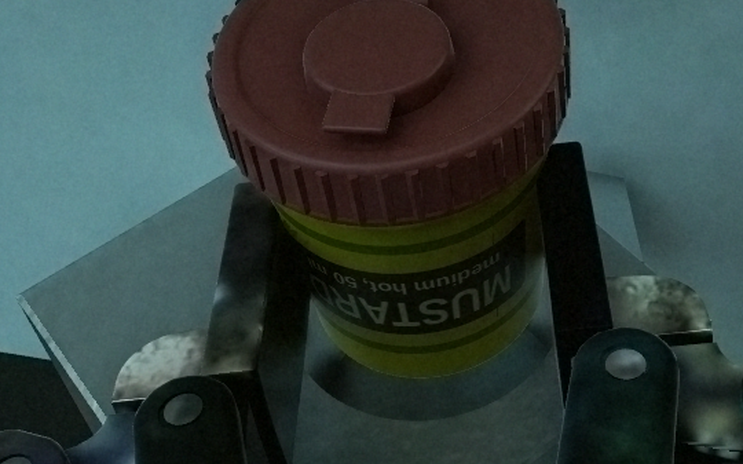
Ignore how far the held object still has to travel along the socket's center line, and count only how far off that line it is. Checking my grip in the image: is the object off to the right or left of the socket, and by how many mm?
Right, 1 mm

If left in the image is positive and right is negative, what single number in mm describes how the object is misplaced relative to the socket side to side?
-1 mm

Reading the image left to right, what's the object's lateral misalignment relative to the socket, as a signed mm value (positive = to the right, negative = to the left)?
+1 mm

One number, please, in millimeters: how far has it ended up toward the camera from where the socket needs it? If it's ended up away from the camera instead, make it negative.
-1 mm
